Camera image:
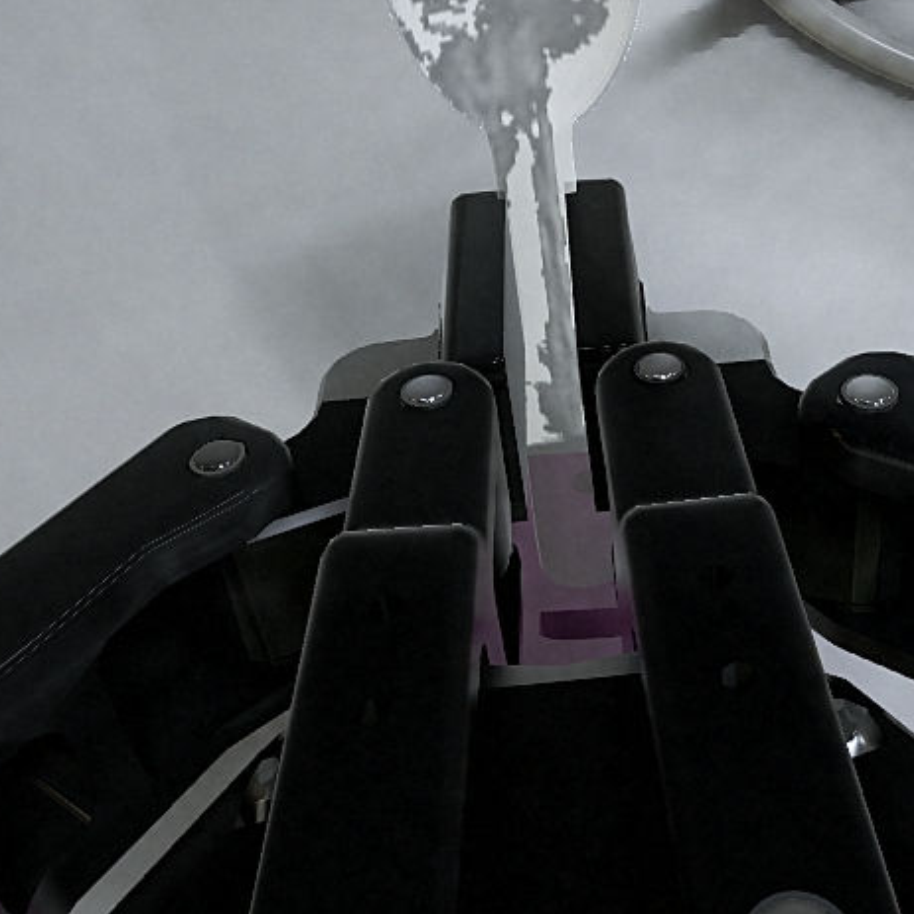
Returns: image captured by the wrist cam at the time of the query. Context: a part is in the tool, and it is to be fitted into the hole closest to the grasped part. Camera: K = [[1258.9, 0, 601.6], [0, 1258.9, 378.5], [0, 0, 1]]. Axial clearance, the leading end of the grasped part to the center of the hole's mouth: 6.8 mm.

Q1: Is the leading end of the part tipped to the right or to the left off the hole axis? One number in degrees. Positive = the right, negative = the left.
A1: -0.1
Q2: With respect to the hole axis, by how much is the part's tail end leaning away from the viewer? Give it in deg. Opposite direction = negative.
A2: -1.1
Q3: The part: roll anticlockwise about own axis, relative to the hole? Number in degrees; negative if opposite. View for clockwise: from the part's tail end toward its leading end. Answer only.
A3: -0.1
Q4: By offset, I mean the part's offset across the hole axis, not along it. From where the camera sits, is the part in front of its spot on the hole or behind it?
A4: behind
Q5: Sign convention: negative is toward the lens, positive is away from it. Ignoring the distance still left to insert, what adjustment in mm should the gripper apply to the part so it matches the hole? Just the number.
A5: -2.2
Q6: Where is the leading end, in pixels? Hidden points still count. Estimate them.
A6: [583, 583]
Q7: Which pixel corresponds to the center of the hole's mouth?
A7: [589, 623]
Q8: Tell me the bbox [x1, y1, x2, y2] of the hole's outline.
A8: [539, 606, 639, 640]
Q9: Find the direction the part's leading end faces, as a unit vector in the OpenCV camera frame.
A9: [0.07, 0.78, 0.62]
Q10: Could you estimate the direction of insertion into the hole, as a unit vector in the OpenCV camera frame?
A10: [0.07, 0.79, 0.61]
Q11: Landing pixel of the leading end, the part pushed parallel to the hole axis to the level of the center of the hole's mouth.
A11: [587, 613]
